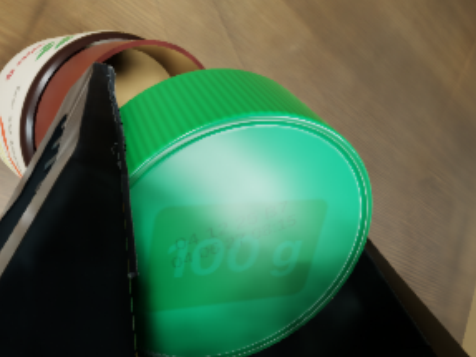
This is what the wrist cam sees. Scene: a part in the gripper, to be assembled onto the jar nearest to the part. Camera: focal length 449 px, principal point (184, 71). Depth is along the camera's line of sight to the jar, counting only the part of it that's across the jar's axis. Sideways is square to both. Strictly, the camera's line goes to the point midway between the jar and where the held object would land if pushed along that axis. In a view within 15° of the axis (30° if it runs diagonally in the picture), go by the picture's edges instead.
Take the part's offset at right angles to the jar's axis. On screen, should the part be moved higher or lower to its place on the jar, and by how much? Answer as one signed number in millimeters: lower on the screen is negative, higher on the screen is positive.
+9.8 mm
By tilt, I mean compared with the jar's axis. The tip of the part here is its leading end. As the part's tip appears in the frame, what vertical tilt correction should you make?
Tip tilted down
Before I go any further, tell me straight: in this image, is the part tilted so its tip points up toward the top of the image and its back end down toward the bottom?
Yes
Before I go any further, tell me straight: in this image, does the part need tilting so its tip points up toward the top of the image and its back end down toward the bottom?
No
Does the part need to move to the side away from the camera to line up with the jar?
No
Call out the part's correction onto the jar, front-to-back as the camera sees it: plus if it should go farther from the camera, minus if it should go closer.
-4.2 mm
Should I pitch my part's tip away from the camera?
No.
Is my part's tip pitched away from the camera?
Yes.
